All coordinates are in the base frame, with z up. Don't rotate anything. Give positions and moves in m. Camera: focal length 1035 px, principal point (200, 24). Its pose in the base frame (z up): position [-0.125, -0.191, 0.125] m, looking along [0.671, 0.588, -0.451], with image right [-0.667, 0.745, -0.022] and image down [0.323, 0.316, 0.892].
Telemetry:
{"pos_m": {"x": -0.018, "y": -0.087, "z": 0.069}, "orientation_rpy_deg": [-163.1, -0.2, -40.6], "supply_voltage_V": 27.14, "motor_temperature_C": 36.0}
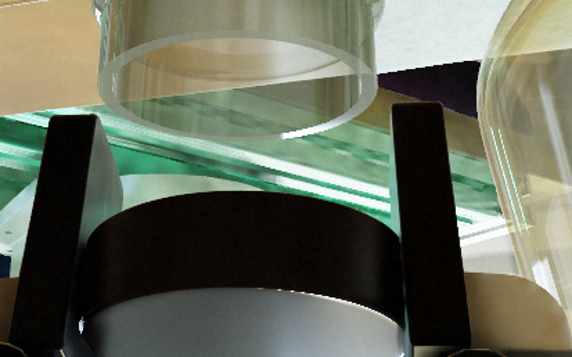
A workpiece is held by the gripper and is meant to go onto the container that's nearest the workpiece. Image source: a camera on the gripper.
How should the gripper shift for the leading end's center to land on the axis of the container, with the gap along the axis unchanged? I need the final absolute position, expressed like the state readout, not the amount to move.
{"x": -0.025, "y": -0.096, "z": 0.069}
